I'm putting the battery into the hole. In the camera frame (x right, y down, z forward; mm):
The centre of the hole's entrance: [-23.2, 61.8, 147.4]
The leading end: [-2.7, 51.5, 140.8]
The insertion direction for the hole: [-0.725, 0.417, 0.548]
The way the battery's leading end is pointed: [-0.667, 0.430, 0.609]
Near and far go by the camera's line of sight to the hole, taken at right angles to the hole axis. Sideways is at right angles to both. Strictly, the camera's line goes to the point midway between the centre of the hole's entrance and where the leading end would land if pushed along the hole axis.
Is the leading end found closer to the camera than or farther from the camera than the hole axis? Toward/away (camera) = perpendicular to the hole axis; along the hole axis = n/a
Farther

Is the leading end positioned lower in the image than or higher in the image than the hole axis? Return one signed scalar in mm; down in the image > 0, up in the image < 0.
-1.6

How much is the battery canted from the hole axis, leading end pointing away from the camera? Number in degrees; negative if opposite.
5
